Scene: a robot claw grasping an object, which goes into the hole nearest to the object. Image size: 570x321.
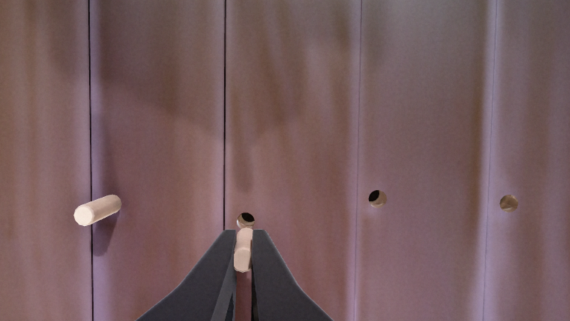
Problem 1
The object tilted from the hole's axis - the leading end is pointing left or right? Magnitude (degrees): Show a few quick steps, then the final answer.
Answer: Leading end at (246, 237)
30 mm back along its center line: (242, 260)
If it were straight, that would be at (232, 269)
The difference has a component of 10.8 px right
At about 4.61 px/mm, that's 10.8 / 4.61 = 2.3 mm
Its tail end leans asin(2.3 / 30) = 4° that way, so its leading end points left
Final answer: Left, 4°

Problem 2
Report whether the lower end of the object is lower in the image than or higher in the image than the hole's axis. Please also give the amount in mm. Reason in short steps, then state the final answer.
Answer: Leading end at (246, 237), hole at (245, 221)
Gap along the axis ≈ 10.5 mm
Pushed straight in, it lands at (250, 229)
Its miss has a component of 7.7 px down in the image
Scale that way ≈ 3.27 px/mm
Offset = 7.7 / 3.27 = 2.4 mm
Final answer: Lower, 2.4 mm

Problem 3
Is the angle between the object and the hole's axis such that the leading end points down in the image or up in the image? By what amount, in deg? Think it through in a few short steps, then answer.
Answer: Leading end at (246, 237)
30 mm back along its center line: (242, 260)
If it were straight, that would be at (232, 269)
The difference has a component of 9.3 px up in the image
At about 4.55 px/mm, that's 9.3 / 4.55 = 2.0 mm
Its tail end leans asin(2.0 / 30) = 4° that way, so its leading end points down in the image
Final answer: Down, 4°

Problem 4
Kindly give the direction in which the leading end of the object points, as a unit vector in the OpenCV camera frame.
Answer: [-0.06, 0.00, 1.00]

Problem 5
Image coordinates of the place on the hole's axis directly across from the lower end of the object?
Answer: (241, 228)
